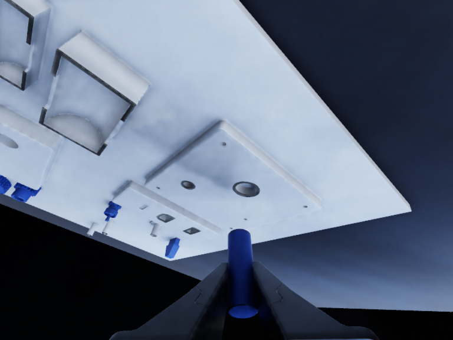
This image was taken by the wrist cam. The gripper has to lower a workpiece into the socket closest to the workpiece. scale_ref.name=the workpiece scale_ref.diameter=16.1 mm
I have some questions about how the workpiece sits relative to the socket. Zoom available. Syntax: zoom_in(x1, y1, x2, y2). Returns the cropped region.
zoom_in(140, 150, 330, 340)
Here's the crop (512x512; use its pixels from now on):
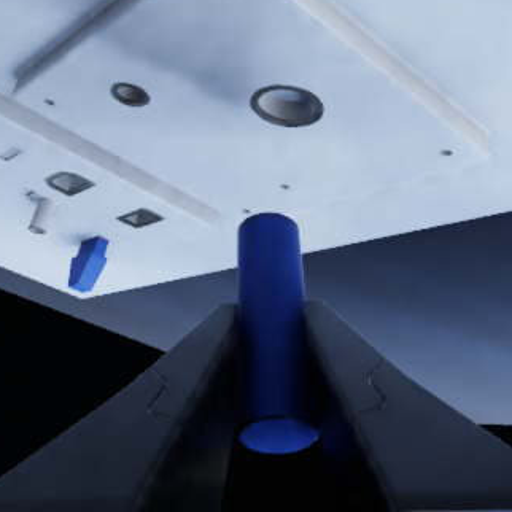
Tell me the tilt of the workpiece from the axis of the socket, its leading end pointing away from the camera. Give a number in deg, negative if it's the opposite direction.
17
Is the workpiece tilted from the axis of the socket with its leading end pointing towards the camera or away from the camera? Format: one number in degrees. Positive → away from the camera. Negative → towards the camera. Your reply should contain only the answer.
17
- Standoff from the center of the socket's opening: 38 mm
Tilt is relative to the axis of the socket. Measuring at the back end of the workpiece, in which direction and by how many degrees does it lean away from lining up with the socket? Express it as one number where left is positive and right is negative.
-9°
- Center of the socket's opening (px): (286, 106)
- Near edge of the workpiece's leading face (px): (269, 210)
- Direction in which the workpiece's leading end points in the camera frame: [0.00, -0.58, 0.81]
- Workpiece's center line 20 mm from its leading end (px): (271, 300)
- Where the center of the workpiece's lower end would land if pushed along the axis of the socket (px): (286, 110)
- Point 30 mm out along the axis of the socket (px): (272, 200)
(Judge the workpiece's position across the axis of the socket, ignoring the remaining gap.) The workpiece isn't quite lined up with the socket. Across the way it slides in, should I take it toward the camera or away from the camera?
toward
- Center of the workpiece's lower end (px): (268, 231)
